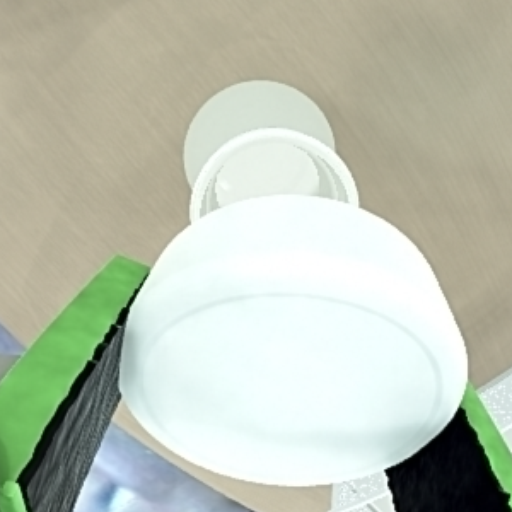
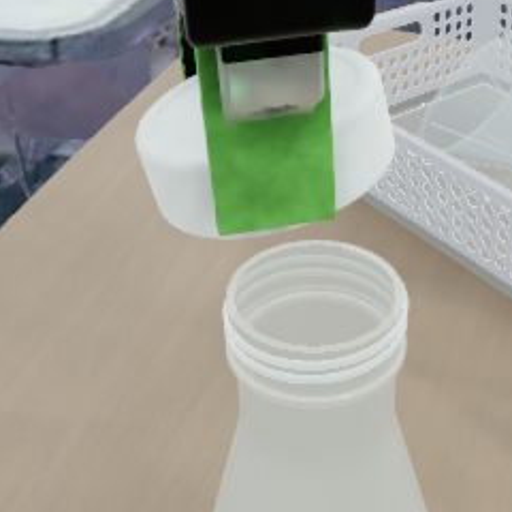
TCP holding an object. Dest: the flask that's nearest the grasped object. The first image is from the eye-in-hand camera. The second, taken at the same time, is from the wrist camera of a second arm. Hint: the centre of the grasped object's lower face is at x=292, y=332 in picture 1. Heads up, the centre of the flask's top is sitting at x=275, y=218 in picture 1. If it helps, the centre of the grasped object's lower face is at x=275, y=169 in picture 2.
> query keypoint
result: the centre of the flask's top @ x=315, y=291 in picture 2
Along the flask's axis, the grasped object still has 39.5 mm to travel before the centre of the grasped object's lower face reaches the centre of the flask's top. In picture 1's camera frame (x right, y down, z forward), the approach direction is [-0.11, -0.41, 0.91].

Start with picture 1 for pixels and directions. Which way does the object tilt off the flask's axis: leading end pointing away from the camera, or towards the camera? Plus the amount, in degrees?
towards, 8°
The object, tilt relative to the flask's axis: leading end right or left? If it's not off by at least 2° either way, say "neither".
right
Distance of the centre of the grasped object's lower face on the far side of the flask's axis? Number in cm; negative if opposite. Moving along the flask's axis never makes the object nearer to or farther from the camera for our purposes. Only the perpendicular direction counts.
1.02
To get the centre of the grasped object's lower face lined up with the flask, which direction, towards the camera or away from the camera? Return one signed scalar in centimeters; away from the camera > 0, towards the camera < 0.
-1.02
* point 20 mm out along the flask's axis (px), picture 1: x=281, y=243
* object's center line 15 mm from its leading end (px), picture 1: x=288, y=398
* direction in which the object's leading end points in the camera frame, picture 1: [0.04, -0.55, 0.83]
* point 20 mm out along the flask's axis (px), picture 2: x=314, y=226
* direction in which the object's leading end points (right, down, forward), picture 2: [0.22, 0.76, 0.61]
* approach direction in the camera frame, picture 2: [0.00, 0.77, 0.64]
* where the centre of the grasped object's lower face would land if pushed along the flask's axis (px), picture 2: x=281, y=306
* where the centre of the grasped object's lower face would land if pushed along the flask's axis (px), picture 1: x=276, y=254
